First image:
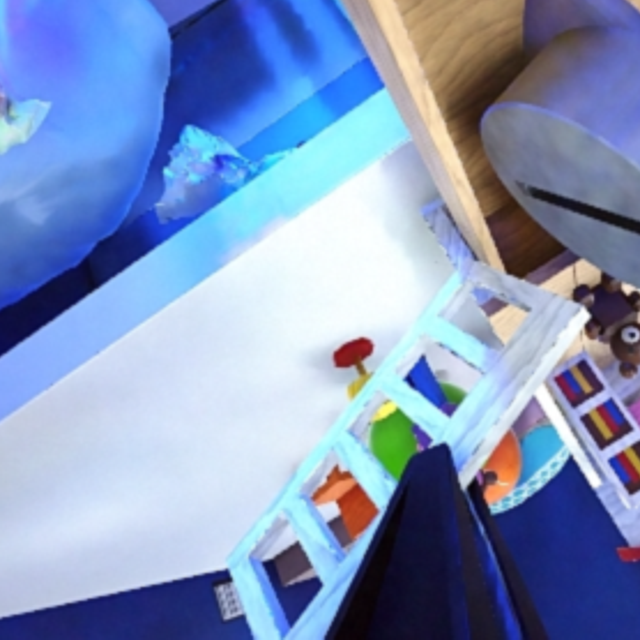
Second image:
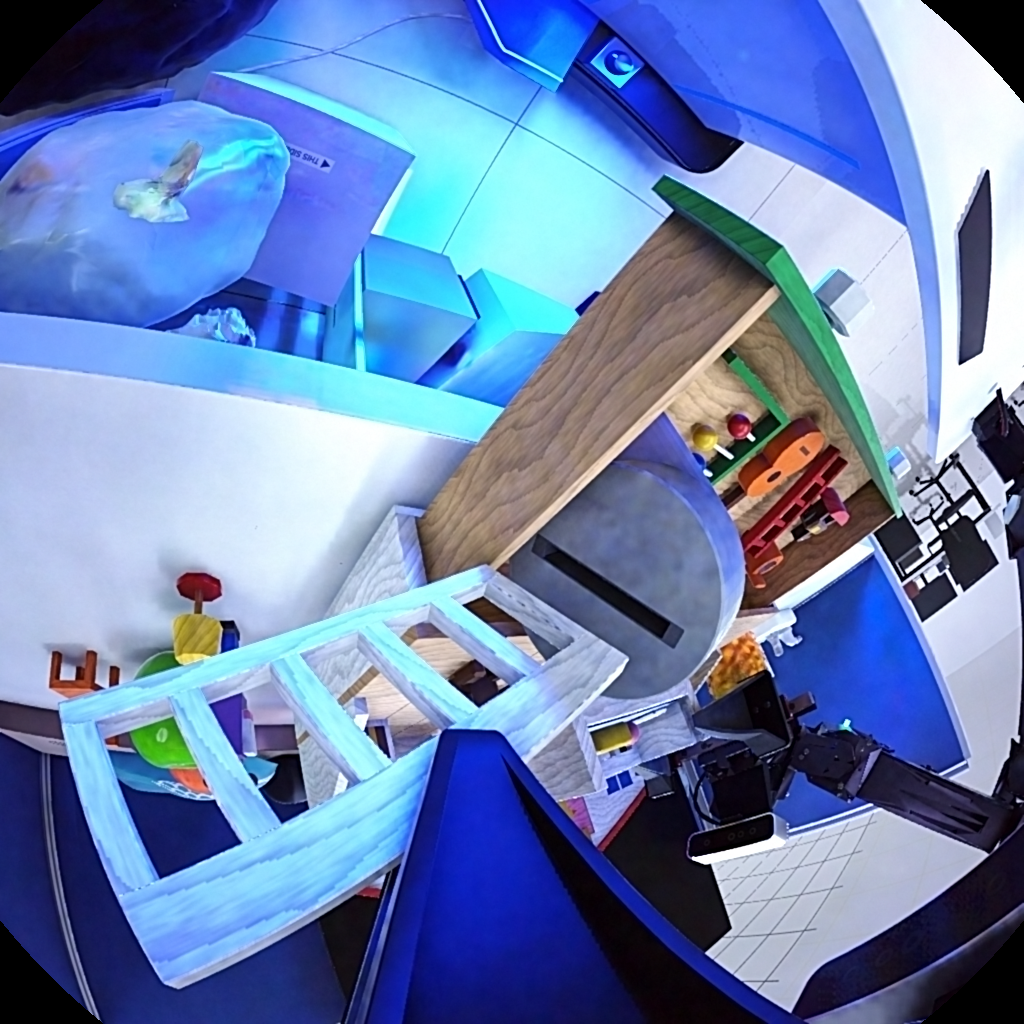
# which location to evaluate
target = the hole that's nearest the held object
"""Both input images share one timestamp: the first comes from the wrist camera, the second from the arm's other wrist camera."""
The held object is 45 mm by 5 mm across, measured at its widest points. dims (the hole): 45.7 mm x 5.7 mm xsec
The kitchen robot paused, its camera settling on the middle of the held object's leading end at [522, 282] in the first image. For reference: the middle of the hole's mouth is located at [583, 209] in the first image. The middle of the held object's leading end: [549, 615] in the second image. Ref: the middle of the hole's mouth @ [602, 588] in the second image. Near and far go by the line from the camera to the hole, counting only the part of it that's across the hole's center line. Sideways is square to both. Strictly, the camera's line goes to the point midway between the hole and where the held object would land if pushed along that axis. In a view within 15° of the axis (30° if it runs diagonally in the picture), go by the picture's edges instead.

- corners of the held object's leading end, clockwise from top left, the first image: [466, 256], [582, 304], [591, 316], [475, 266]
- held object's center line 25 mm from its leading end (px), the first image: [464, 358]
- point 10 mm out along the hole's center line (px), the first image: [559, 236]
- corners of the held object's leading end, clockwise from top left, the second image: [485, 563], [629, 656], [621, 672], [481, 578]
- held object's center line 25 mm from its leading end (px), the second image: [483, 654]
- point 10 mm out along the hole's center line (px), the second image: [584, 597]
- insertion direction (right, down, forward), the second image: [0.65, -0.12, 0.75]
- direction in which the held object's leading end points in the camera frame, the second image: [0.61, -0.15, 0.78]
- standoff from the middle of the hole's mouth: 26.2 mm
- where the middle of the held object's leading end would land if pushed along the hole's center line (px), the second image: [602, 589]
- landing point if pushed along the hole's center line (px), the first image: [584, 209]
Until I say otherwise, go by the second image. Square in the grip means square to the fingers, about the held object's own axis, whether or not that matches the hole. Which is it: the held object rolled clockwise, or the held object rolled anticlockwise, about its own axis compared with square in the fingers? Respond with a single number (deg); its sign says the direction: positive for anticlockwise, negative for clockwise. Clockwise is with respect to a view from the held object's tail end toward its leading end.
1.8
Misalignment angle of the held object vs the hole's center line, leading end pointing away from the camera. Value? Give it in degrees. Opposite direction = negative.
2.0
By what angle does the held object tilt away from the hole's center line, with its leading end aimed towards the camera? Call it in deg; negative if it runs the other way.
-2.0
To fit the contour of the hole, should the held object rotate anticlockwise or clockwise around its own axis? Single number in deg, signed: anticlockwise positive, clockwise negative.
-1.3
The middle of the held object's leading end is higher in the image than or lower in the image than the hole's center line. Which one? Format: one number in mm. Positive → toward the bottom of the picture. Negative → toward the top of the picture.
0.3
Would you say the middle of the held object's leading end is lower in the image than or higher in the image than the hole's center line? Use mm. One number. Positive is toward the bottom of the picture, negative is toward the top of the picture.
0.3
